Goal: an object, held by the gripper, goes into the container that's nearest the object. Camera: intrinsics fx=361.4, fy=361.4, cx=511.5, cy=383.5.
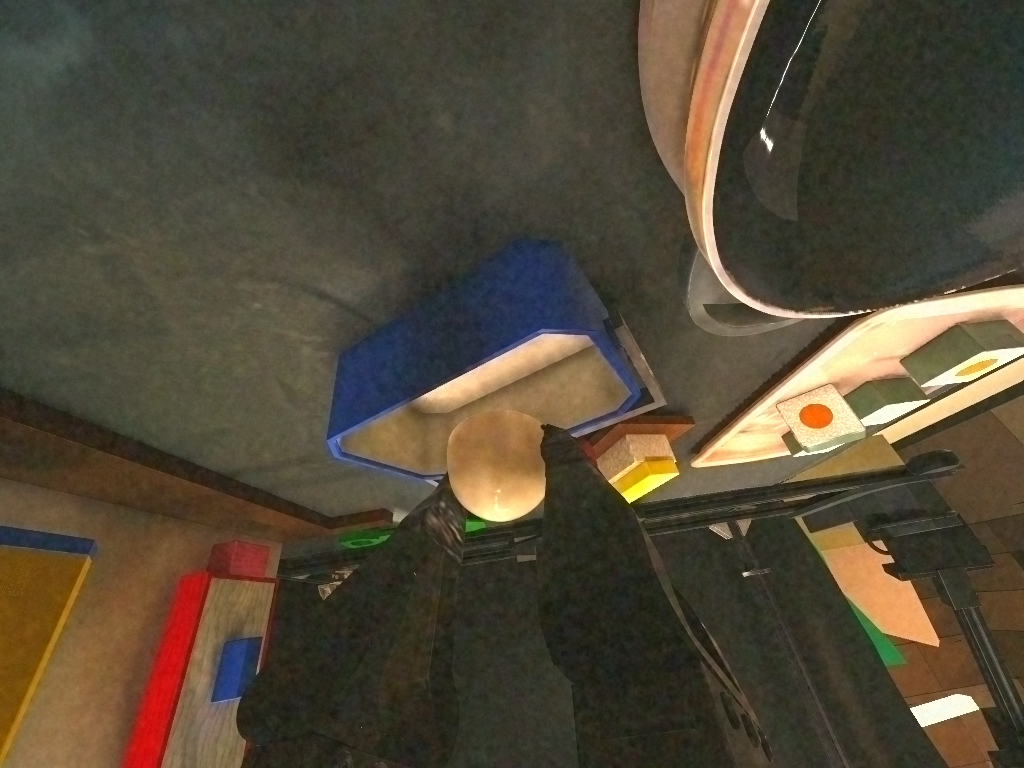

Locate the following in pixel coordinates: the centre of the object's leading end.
x=500, y=444
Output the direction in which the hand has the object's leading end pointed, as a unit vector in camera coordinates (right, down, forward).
[-0.04, -0.64, 0.76]
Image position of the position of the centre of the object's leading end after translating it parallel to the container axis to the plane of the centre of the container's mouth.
x=496, y=414
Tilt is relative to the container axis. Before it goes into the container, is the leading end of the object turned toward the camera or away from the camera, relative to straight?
away
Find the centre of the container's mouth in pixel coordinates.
x=483, y=427
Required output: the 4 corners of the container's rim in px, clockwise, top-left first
x=317, y=449, x=575, y=318, x=641, y=405, x=436, y=482
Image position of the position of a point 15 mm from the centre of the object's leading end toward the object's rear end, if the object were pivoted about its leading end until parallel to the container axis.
x=505, y=483
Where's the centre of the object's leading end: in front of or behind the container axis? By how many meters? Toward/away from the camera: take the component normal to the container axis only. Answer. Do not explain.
0.0098 m in front
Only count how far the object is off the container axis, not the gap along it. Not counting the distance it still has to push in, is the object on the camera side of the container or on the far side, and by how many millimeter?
On the camera side, 9.8 mm.
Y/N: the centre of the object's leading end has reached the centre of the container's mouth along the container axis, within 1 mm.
No
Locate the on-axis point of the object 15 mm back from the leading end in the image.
x=500, y=478
